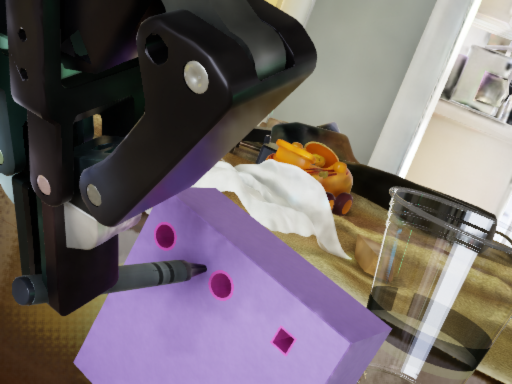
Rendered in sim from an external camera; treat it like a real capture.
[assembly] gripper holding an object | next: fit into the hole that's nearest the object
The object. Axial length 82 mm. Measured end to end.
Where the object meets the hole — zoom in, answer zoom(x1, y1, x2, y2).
zoom(140, 190, 270, 320)
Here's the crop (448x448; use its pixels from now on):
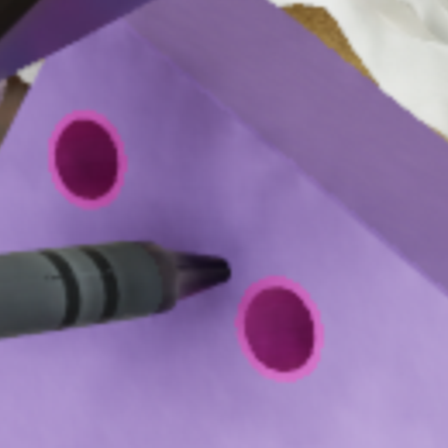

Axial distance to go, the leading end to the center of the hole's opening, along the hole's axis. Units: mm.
0.2 mm

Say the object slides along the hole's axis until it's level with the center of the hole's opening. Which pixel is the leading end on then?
(224, 269)

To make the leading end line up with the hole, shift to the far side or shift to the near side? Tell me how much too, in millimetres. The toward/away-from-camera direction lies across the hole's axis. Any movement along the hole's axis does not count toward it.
5.9 mm to the near side

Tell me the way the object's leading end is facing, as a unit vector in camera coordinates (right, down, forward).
[0.55, 0.00, 0.83]

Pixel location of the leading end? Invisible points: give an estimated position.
(223, 269)

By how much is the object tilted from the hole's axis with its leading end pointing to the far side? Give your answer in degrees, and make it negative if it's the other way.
-1

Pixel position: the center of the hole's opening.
(279, 330)

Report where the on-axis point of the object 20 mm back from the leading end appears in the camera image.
(98, 287)

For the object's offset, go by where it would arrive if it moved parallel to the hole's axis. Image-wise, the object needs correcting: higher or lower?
Lower

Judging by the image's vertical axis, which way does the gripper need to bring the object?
Down
